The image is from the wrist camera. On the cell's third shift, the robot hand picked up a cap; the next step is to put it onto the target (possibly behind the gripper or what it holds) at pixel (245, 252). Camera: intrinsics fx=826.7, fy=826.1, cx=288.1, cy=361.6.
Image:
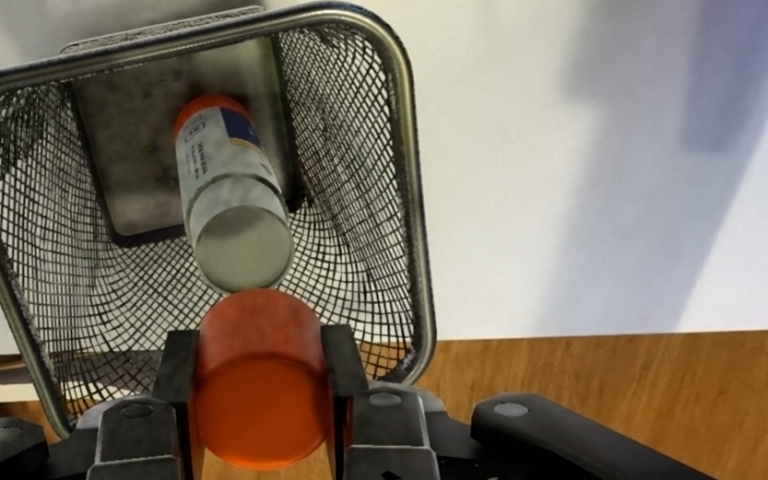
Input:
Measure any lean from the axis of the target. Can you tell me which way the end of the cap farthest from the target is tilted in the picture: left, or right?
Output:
Left
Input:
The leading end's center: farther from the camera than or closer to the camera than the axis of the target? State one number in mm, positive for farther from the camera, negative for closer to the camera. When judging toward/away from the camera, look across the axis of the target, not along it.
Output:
8
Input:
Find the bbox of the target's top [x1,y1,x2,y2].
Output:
[194, 204, 295, 298]
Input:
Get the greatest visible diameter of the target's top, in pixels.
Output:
101 px
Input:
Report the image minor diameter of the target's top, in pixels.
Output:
91 px
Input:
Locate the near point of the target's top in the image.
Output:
[233, 206]
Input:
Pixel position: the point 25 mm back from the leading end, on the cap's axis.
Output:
[263, 415]
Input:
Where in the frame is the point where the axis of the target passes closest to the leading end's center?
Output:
[261, 313]
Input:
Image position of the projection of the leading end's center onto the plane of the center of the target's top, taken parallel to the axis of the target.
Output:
[245, 282]
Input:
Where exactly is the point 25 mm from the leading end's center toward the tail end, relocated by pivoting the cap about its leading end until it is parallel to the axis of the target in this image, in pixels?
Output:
[277, 413]
